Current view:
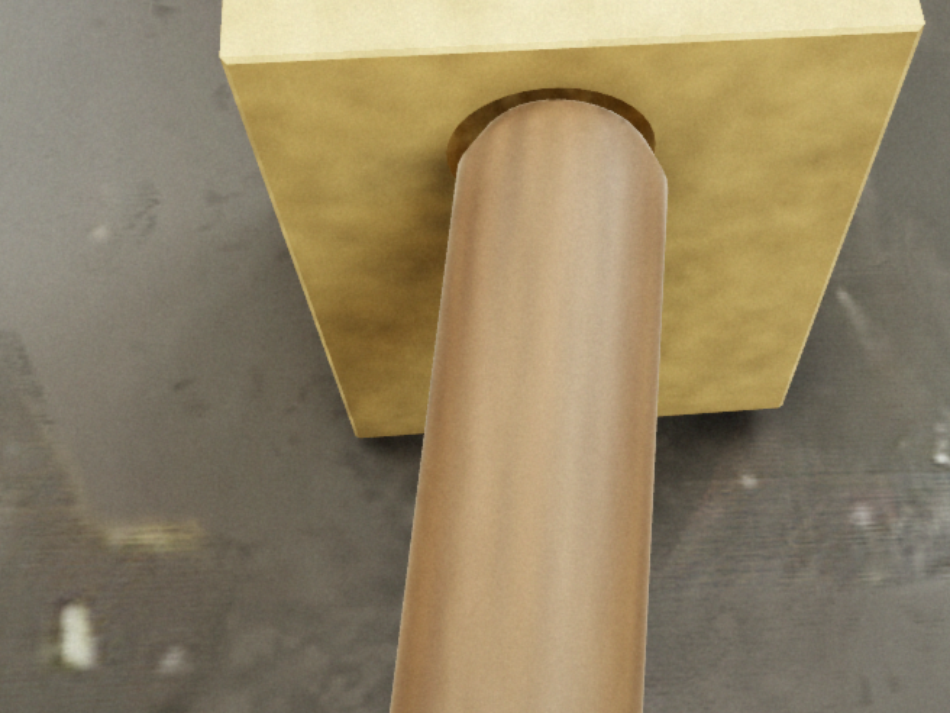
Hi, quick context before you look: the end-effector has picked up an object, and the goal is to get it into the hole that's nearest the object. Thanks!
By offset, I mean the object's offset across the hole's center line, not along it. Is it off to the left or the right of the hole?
right

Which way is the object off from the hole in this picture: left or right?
right

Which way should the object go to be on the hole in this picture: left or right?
left

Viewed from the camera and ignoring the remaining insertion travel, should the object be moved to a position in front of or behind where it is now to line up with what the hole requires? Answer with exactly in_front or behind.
behind

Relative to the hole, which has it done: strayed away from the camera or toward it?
toward

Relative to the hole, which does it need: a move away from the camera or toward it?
away

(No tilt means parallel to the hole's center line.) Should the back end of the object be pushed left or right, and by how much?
Right, 8°
